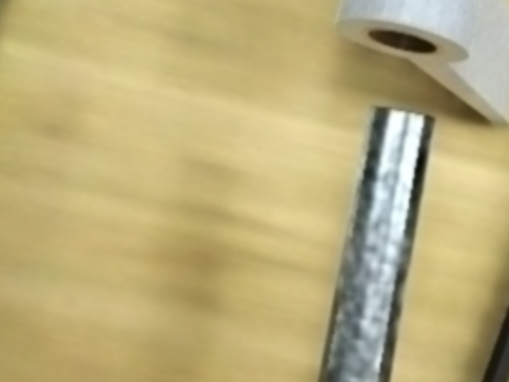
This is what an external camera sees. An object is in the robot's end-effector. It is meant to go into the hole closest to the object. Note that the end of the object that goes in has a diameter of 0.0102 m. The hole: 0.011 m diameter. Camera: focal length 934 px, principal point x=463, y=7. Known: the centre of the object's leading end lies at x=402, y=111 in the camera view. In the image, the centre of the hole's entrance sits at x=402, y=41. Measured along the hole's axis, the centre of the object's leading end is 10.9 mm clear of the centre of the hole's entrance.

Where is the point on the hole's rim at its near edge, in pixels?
x=404, y=33
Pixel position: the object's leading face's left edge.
x=369, y=105
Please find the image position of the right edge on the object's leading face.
x=436, y=117
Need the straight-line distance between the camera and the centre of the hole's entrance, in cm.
14.5 cm
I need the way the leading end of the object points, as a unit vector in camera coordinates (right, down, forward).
[0.17, -0.97, 0.17]
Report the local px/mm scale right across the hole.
6.5
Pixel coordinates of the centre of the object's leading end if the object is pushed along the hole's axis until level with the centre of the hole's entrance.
x=419, y=42
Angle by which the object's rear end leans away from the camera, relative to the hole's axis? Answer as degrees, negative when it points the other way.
6
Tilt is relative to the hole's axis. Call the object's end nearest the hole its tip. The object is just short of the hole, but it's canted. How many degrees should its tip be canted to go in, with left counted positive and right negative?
-3°
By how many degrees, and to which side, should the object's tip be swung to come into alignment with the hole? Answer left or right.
3 degrees, right
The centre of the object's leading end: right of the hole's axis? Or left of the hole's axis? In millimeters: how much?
Right, 2.5 mm
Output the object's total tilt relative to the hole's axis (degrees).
7 degrees
